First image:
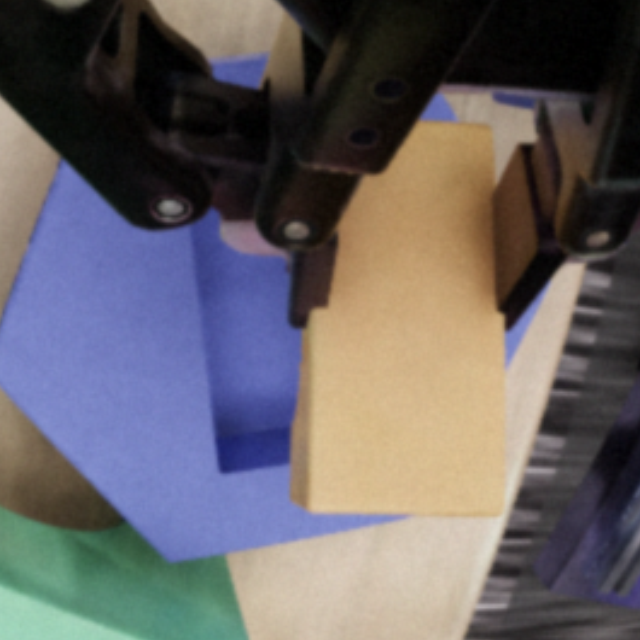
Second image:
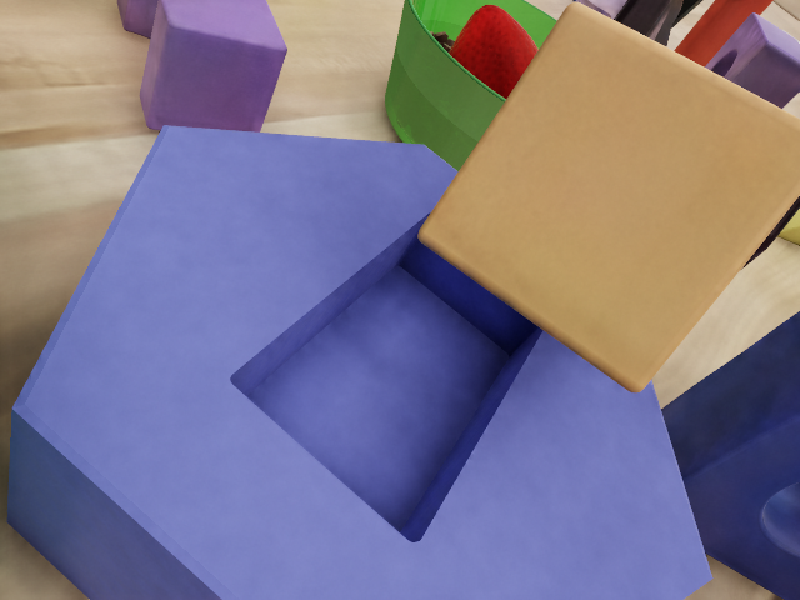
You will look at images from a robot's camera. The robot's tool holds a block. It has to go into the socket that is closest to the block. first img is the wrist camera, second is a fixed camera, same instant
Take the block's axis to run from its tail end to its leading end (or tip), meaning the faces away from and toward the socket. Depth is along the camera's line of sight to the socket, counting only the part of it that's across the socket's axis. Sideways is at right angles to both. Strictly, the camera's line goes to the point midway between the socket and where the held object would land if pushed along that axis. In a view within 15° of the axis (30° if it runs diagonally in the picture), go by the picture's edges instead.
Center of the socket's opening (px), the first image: (285, 324)
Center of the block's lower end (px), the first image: (373, 339)
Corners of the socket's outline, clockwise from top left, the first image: (182, 178), (355, 156), (370, 449), (219, 476)
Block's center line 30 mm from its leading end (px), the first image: (399, 321)
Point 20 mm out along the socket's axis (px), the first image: (303, 352)
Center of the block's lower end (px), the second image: (554, 306)
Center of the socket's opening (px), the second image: (425, 338)
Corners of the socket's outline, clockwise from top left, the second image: (224, 380), (431, 209), (557, 310), (416, 546)
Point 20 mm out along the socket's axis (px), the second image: (471, 280)
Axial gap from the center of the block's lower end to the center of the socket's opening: 25.7 mm
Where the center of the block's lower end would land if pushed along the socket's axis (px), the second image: (485, 377)
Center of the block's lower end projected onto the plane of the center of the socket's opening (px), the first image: (342, 305)
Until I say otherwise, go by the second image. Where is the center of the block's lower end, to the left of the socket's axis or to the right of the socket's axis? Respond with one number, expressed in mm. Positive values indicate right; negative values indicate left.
15.5
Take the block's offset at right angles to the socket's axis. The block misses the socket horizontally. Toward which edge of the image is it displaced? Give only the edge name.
right
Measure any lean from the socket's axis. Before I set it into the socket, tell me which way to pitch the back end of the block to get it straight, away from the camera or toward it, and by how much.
Toward the camera by 28°
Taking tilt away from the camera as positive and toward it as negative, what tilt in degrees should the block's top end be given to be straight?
-28°
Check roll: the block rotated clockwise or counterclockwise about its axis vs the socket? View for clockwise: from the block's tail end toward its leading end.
Clockwise
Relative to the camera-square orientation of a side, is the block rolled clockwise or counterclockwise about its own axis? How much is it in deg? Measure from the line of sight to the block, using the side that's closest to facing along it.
Clockwise, 5°
